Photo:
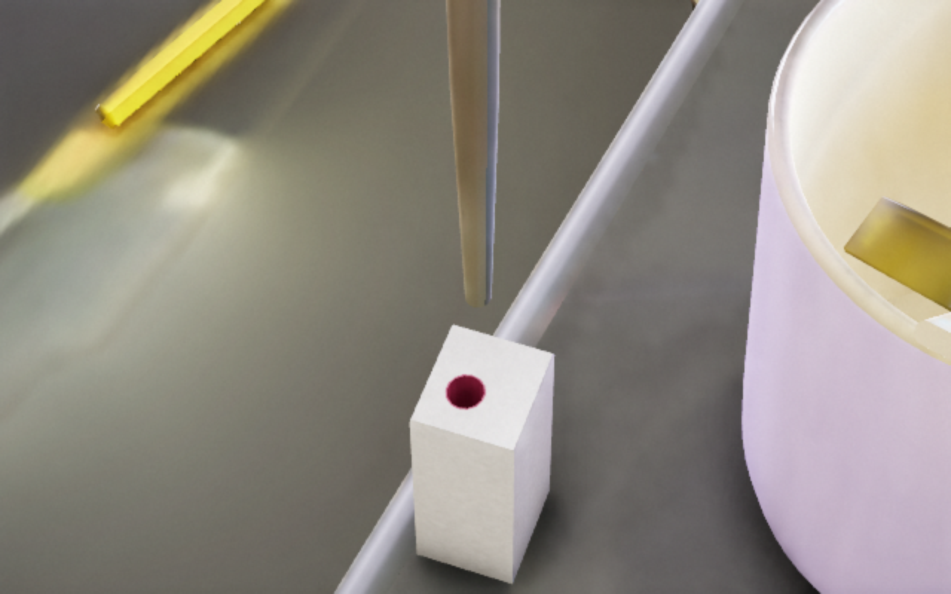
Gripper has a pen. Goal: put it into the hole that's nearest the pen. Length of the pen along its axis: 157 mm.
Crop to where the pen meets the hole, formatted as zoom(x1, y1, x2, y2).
zoom(240, 144, 690, 594)
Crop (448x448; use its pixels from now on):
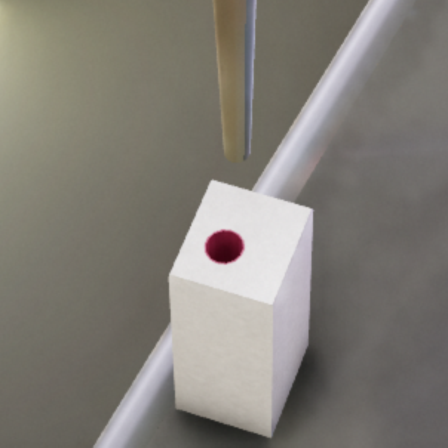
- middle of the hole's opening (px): (224, 246)
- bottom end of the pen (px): (237, 155)
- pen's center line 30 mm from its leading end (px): (234, 27)
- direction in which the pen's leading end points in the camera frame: [0.01, 0.58, 0.81]
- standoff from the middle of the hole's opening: 34 mm
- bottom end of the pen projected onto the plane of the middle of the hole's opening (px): (238, 278)
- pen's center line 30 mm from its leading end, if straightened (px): (235, 28)
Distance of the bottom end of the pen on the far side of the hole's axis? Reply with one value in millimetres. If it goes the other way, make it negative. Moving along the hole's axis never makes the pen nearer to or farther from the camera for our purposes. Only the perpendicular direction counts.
-6
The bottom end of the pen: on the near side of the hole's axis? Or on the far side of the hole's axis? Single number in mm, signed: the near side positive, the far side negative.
6
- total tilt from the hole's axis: 0°
